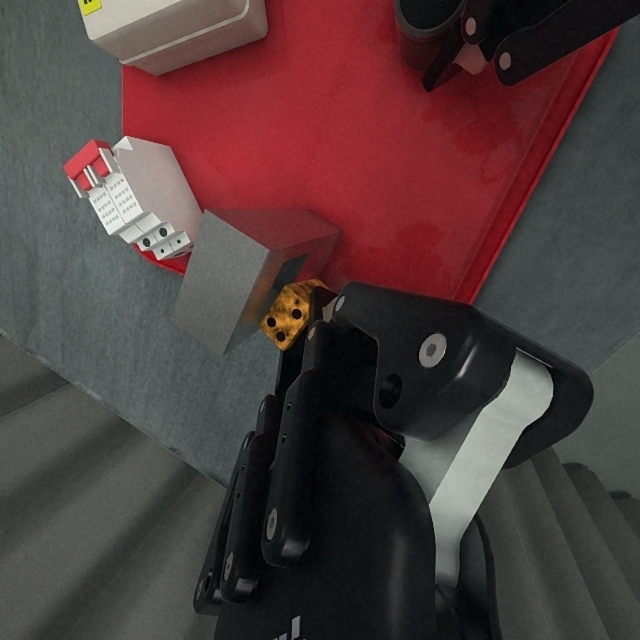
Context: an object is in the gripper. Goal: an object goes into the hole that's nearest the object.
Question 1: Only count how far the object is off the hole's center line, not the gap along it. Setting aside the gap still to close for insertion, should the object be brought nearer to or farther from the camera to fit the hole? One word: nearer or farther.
nearer
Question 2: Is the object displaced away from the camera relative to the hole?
Yes
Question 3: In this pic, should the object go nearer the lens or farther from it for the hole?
Nearer
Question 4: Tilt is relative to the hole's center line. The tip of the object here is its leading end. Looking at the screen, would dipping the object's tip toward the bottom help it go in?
Yes
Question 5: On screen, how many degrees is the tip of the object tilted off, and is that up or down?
10°, up
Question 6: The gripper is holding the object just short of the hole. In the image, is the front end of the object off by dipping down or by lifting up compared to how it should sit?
up
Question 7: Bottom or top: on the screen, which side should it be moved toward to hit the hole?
top
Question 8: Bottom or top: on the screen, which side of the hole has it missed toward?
bottom
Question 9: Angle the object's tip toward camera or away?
toward
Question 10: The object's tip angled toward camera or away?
away
